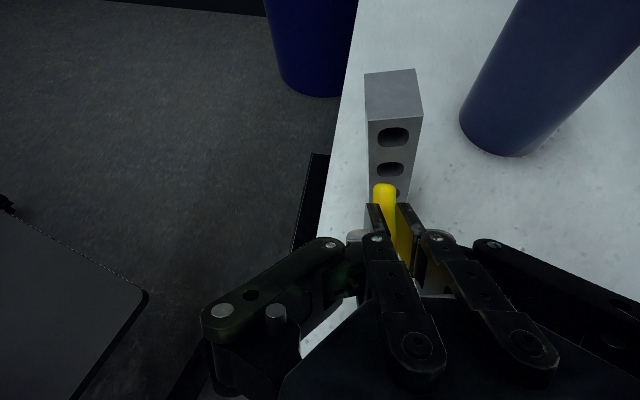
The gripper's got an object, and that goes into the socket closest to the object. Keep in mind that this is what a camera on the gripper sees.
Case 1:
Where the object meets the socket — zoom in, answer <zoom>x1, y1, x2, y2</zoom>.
<zoom>320, 140, 420, 240</zoom>
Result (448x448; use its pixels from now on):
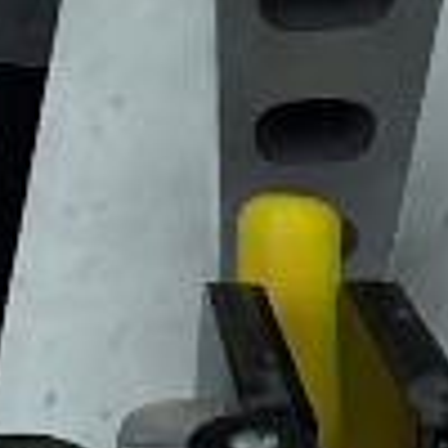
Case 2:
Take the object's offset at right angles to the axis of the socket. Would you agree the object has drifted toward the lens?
No
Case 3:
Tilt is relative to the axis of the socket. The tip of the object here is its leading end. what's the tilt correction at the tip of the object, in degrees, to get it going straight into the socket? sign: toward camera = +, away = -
-12°
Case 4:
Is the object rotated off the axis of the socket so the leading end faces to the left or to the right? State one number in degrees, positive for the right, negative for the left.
6
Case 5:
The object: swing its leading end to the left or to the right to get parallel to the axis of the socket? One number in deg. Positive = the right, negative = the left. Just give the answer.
-6
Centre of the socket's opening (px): (313, 134)
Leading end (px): (289, 203)
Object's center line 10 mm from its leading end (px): (288, 280)
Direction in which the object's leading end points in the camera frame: [0.06, -0.96, 0.27]
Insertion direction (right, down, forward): [0.01, -0.88, 0.48]
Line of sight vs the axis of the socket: 57°
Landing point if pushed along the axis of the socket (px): (285, 162)
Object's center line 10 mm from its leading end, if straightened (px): (296, 274)
